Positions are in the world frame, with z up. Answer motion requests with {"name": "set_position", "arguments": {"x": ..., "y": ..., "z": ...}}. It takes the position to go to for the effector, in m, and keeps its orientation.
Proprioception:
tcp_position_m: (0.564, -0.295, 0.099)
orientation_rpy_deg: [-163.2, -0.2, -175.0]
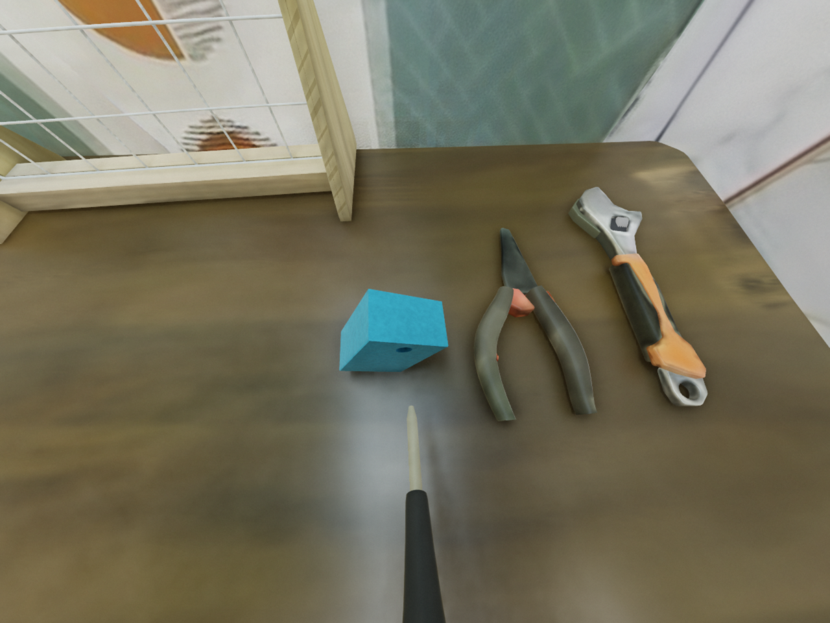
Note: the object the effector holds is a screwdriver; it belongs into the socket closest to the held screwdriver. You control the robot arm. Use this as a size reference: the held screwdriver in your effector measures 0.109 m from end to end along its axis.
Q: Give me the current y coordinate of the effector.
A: -0.295 m
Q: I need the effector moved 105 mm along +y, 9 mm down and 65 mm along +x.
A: {"name": "set_position", "arguments": {"x": 0.629, "y": -0.190, "z": 0.090}}
